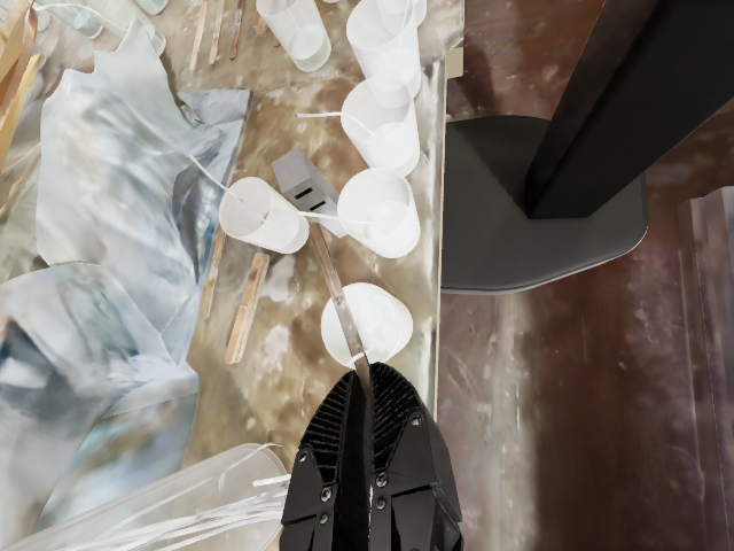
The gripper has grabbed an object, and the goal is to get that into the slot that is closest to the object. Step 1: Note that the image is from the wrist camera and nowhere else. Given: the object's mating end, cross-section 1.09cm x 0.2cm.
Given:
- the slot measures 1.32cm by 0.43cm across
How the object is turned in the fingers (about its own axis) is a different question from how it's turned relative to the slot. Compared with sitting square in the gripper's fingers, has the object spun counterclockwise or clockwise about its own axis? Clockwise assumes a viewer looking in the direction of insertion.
counterclockwise

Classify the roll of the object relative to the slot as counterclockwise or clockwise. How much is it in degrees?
Can't tell exactly from this view: probably between 7° counterclockwise and 36° counterclockwise. I'd look again from closer, or from another side.

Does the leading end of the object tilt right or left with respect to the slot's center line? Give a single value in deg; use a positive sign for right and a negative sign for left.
1

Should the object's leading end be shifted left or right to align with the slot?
right

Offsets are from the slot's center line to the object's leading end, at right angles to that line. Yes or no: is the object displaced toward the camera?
No

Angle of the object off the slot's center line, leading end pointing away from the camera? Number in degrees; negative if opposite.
1
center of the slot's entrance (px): (303, 193)
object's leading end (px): (312, 222)
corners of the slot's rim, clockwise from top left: (294, 196), (310, 187), (312, 190), (297, 199)
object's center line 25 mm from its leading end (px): (322, 253)
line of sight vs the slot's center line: 54°
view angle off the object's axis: 59°
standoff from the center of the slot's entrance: 23.2 mm
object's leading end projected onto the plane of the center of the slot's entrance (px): (302, 196)
